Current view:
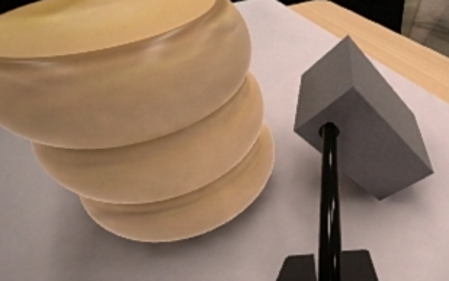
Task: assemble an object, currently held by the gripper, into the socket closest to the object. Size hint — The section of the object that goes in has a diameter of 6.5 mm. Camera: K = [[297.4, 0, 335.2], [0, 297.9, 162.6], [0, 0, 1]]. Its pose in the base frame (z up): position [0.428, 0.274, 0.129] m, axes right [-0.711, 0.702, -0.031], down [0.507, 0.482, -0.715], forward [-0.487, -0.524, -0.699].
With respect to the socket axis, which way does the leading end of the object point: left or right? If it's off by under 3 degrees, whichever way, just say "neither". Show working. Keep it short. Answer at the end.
Leading end at (329, 124)
50 mm back along its center line: (330, 220)
If it were straight, that would be at (328, 221)
The difference has a component of 1.5 px right
At about 3.2 px/mm, that's 1.5 / 3.2 = 0.5 mm
Its tail end leans asin(0.5 / 50) = 1° that way, so its leading end points left
So: neither
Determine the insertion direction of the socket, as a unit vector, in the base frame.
[-0.70, -0.72, 0.00]
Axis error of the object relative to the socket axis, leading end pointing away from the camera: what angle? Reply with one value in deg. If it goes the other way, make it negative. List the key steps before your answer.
If it were straight, the object would be seen about 37° from end-on
It's seen about 36° from end-on
Its tail end leans 37 - 36 = 1° toward the camera, so its leading end points away from the camera
So: 1
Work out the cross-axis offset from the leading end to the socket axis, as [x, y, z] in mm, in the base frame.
[0.4, -0.4, -7.2]
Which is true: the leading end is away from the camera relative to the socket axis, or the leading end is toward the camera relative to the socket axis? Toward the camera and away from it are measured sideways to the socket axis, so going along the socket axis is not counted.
toward
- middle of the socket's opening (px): (329, 132)
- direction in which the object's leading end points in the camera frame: [-0.02, -0.69, 0.72]
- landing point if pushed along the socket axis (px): (329, 119)
